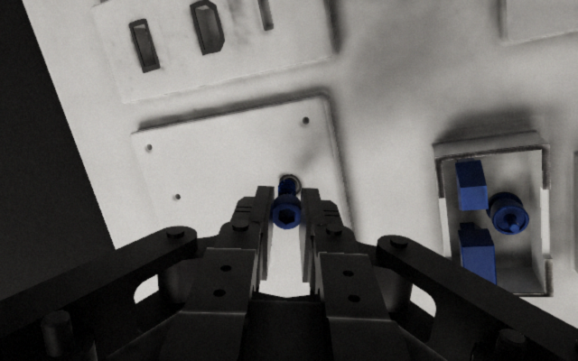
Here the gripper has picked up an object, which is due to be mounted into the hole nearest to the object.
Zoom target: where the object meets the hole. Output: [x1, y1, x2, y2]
[230, 140, 330, 240]
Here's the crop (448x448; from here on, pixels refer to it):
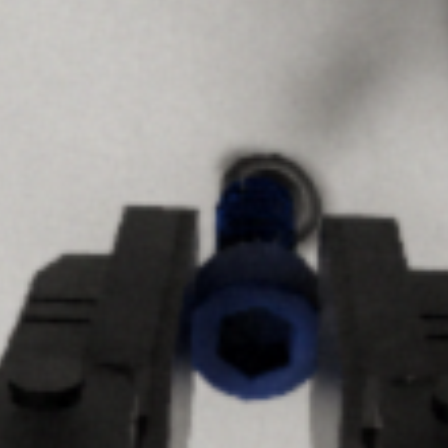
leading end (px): (255, 208)
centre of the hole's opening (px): (269, 202)
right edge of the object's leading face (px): (294, 207)
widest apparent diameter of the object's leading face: 79 px
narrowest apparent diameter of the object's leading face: 70 px
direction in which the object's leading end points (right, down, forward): [-0.01, -0.41, 0.91]
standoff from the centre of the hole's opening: 9.6 mm
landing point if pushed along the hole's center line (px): (282, 179)
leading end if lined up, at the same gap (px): (241, 233)
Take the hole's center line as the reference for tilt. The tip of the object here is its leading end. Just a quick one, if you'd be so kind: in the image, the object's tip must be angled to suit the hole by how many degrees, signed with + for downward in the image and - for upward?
+4°
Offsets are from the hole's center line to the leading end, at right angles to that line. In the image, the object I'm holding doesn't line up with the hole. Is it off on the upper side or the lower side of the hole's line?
upper
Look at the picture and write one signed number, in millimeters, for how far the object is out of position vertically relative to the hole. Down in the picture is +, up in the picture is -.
-2.9 mm
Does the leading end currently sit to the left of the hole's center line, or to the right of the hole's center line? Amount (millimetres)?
right, 1.5 mm
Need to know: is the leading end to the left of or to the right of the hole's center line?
right
